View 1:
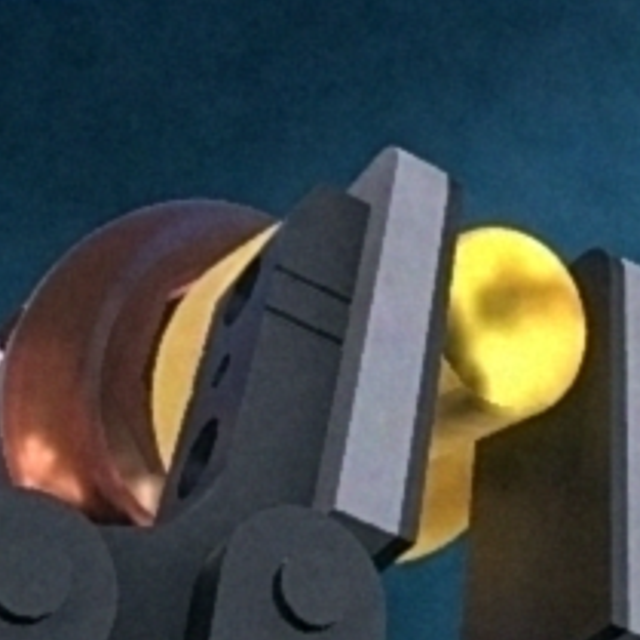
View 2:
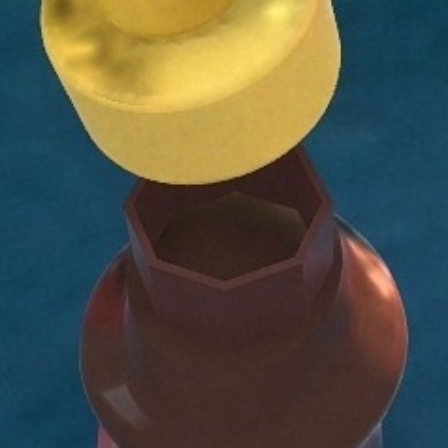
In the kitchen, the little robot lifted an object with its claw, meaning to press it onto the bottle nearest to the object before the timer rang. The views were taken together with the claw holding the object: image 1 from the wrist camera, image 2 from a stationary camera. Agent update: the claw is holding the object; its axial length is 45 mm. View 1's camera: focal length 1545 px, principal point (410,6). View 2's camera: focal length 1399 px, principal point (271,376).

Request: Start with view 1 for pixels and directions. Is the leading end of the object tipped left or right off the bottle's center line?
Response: Left
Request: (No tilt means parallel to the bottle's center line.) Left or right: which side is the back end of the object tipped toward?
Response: Right
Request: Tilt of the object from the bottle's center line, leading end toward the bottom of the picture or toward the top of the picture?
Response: Down
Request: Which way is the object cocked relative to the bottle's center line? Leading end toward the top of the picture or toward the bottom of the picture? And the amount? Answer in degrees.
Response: 4° down
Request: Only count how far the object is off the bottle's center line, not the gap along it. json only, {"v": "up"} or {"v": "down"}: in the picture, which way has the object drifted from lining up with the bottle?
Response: {"v": "down"}
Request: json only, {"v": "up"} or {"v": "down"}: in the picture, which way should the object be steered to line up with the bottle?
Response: {"v": "up"}
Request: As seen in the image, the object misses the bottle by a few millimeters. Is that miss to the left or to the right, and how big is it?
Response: To the right, 2 mm
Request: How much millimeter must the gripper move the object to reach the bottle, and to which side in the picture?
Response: 2 mm to the left
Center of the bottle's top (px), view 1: (251,369)
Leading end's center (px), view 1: (303,402)
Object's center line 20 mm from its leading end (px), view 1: (383,370)
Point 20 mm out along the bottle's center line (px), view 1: (291,350)
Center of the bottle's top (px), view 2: (228,201)
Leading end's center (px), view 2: (210,78)
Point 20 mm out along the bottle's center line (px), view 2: (217,107)
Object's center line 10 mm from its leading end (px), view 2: (192,28)
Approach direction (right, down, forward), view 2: [0.04, 0.50, 0.86]
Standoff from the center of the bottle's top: 19 mm
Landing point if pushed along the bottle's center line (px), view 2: (221,170)
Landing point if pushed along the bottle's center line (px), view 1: (263,417)
